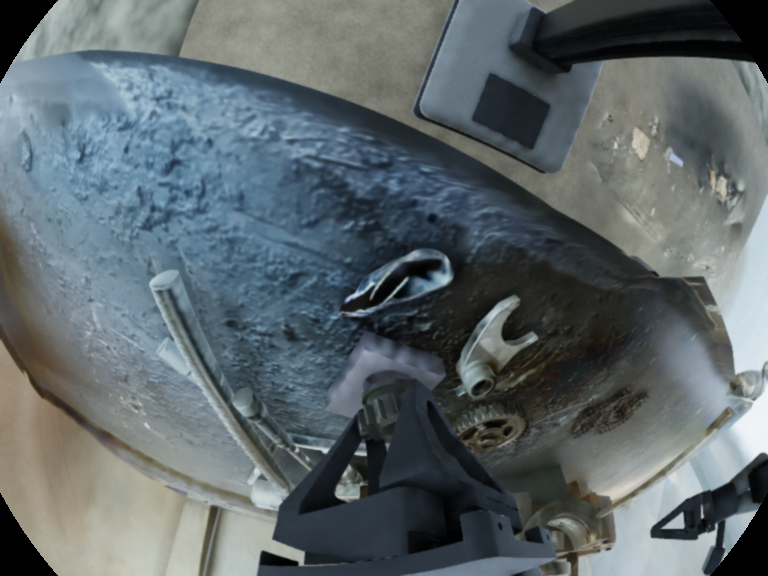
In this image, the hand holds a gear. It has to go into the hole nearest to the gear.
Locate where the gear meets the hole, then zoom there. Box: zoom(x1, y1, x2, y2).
zoom(340, 350, 450, 460)
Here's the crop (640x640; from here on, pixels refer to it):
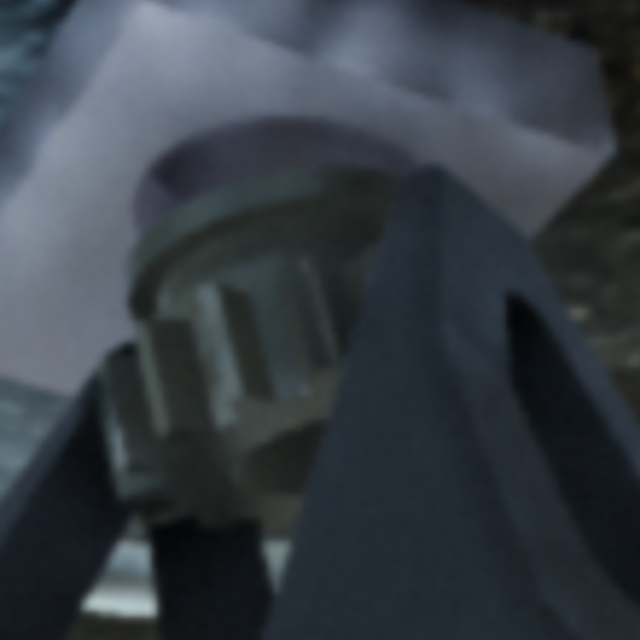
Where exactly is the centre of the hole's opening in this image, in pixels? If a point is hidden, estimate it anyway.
(283,214)
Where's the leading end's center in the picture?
(277,250)
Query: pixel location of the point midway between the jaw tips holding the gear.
(308,292)
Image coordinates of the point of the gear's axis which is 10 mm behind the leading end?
(301,340)
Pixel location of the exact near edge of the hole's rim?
(281,115)
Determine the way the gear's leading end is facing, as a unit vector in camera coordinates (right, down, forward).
[-0.22, -0.64, 0.73]
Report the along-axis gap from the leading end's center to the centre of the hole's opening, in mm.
10
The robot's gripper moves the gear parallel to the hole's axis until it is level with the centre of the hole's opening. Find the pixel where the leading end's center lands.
(275,173)
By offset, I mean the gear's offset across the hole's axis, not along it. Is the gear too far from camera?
No
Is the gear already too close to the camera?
Yes
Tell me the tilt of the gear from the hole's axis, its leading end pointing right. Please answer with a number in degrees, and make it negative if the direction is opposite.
-12
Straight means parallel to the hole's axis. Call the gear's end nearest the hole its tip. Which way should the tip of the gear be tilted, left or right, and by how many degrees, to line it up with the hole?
Right, 12 degrees
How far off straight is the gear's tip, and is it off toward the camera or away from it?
9°, toward the camera
